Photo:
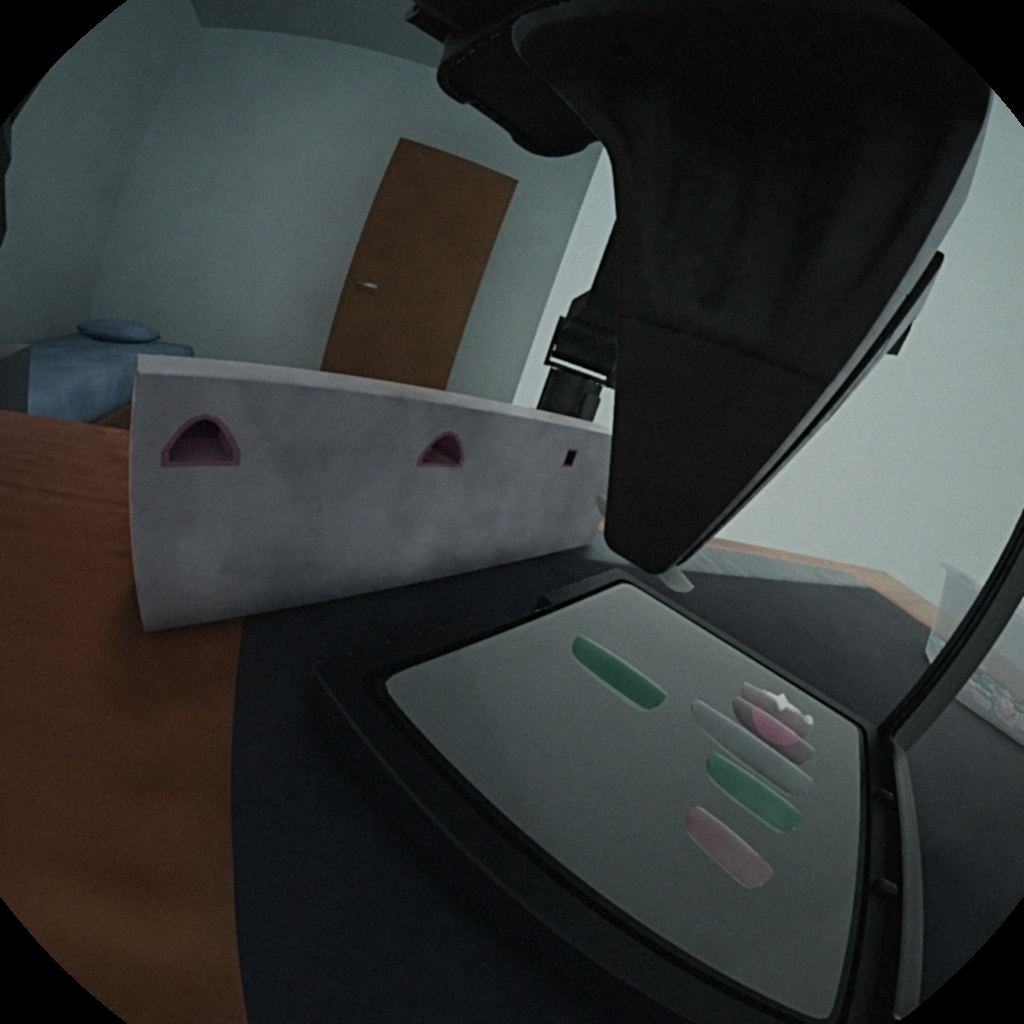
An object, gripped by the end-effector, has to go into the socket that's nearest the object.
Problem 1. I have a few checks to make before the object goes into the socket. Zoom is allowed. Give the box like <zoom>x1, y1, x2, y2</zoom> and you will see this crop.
<zoom>280, 180, 780, 680</zoom>
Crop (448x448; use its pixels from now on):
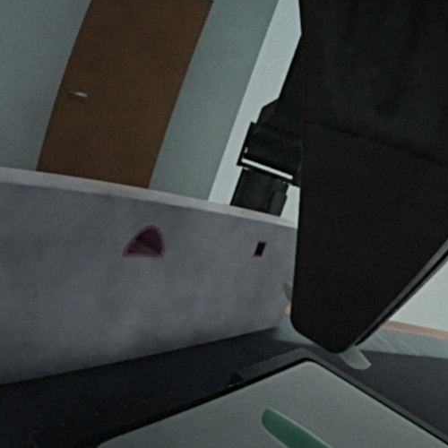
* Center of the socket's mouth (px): (148, 241)
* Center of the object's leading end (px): (284, 283)
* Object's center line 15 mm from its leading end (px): (340, 339)
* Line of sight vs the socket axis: 45°
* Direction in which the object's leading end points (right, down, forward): [-0.60, -0.67, 0.45]
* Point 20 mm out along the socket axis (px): (210, 276)
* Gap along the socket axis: 33.1 mm
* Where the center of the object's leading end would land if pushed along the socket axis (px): (169, 224)
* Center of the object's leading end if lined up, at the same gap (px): (262, 306)

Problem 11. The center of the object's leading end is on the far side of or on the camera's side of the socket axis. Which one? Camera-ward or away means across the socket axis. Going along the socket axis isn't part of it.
Far side

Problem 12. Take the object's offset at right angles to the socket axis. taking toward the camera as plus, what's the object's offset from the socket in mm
-3.5 mm

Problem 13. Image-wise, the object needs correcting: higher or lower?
Lower

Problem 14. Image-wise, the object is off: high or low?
High

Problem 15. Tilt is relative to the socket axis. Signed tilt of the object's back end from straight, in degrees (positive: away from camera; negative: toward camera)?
+4°

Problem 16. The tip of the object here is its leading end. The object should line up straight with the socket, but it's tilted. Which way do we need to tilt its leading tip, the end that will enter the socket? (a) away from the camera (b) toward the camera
a

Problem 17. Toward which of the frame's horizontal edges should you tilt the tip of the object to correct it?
Toward the bottom edge
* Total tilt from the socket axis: 16°
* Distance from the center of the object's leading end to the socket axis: 6.7 mm
